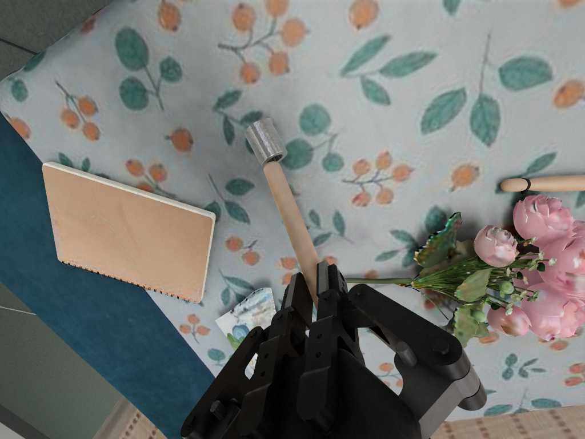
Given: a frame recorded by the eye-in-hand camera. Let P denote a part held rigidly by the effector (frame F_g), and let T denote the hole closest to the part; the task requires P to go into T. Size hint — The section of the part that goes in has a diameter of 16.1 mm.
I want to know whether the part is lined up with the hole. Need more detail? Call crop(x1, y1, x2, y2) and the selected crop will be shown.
crop(230, 140, 330, 240)
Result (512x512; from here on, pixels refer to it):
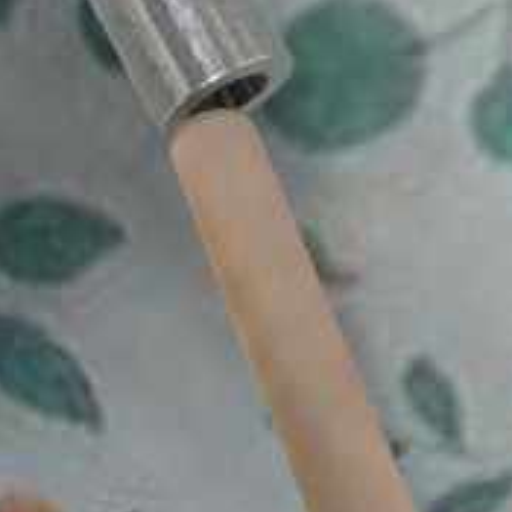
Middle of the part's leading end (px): (207, 125)
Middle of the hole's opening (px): (228, 99)
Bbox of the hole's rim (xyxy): [188, 73, 268, 124]
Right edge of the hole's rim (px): (268, 77)
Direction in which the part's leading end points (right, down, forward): [-0.34, -0.86, 0.38]
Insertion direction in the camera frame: [-0.48, -0.88, 0.05]
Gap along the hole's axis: 3.2 mm
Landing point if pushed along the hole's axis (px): (198, 110)
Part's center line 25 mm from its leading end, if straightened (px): (271, 245)
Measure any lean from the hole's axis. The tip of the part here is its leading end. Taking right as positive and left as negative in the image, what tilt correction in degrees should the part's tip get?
-6°
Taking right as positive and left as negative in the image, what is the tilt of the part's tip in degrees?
6°
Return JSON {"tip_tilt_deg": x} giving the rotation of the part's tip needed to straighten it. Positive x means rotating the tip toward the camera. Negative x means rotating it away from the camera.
{"tip_tilt_deg": 20}
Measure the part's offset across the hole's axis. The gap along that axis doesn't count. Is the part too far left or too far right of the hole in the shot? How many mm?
Left, 5.8 mm
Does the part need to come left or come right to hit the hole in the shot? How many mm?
Right, 5.8 mm
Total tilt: 21 deg
